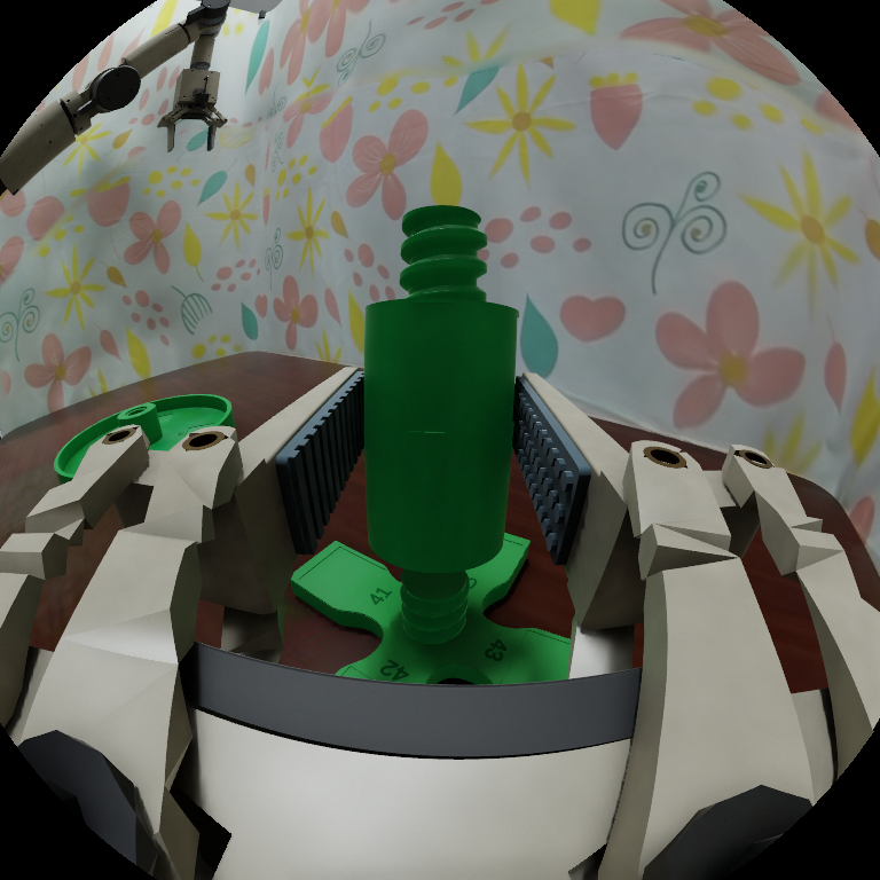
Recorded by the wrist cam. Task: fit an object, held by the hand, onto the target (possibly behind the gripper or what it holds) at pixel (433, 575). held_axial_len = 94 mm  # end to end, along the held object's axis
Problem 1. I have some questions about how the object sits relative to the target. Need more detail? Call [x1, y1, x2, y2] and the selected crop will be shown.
[200, 280, 690, 770]
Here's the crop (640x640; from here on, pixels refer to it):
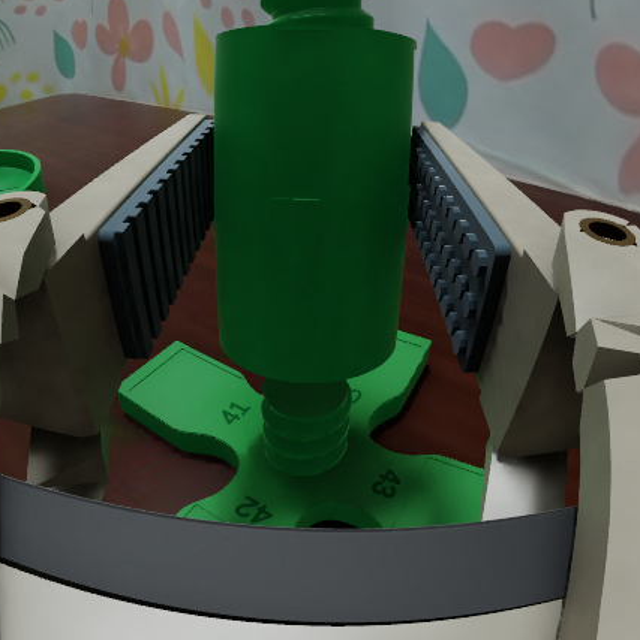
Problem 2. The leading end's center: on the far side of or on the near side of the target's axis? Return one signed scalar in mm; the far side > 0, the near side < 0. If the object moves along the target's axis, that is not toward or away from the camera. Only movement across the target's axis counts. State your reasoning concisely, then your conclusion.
Leading end at (307, 334), target at (304, 386)
Gap along the axis ≈ 15.5 mm
Pushed straight on, it lands at (307, 379)
Its miss has a component of 6.8 px to the far side
Scale that way ≈ 2.73 px/mm
Offset = 6.8 / 2.73 = 2.5 mm
Final answer: 2.5
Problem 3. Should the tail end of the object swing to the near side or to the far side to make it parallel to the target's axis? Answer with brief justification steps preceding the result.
If it were straight, the object would be seen about 50° from end-on
It's seen about 62° from end-on
Its tail end leans 62 - 50 = 12° to the far side, so its leading end points to the near side
Final answer: near side
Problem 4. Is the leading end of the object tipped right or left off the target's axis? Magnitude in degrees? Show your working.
Leading end at (307, 334)
50 mm back along its center line: (313, 119)
If it were straight, that would be at (310, 127)
The difference has a component of 3.6 px right
At about 4.98 px/mm, that's 3.6 / 4.98 = 0.7 mm
Its tail end leans asin(0.7 / 50) = 1° that way, so its leading end points left
Final answer: 1° left
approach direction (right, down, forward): [-0.02, 0.91, 0.41]
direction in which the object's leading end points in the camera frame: [-0.03, 0.97, 0.22]
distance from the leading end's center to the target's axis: 2.6 mm
